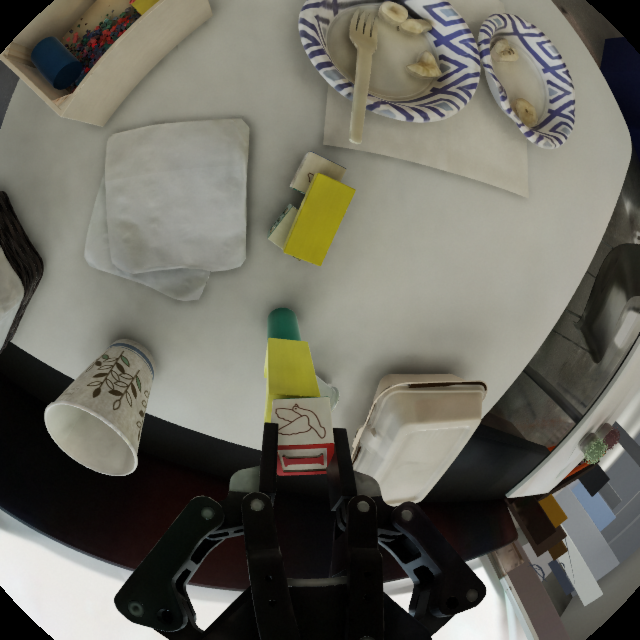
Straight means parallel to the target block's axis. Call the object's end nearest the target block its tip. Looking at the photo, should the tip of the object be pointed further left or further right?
It should be pointed further left.
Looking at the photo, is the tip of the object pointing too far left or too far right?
It's pointing too far right.
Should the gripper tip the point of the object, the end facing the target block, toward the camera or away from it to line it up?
Away from it
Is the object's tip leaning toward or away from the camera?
It's leaning toward the camera.
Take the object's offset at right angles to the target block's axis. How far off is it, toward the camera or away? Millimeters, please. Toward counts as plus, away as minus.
+3.0 mm
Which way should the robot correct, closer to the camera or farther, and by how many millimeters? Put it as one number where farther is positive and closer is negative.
+3.0 mm
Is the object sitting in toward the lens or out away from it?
in
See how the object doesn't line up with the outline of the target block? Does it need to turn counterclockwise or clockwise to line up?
clockwise
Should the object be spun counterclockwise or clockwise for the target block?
Clockwise
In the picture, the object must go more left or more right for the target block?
More left
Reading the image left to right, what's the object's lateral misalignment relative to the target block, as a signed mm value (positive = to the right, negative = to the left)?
+6.2 mm
